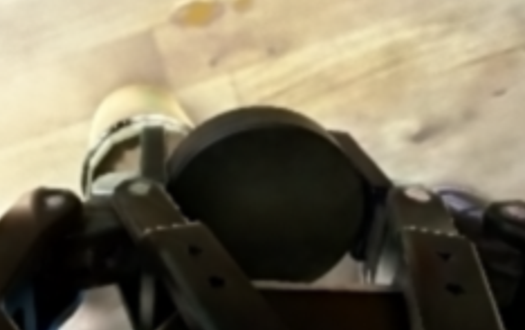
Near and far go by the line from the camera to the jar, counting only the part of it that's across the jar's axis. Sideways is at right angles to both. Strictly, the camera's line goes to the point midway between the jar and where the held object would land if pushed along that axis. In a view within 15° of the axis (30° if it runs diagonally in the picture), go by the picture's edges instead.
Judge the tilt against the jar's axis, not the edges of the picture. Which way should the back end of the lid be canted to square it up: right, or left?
It should be canted right.
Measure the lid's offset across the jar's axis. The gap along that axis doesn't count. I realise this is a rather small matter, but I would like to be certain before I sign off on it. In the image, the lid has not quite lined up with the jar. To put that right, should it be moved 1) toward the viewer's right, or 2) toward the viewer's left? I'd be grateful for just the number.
2
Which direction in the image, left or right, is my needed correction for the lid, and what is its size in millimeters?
Left, 27.4 mm
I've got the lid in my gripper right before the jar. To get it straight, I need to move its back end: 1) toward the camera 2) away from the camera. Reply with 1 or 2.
1
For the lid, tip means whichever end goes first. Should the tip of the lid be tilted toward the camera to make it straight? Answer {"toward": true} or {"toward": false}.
{"toward": false}
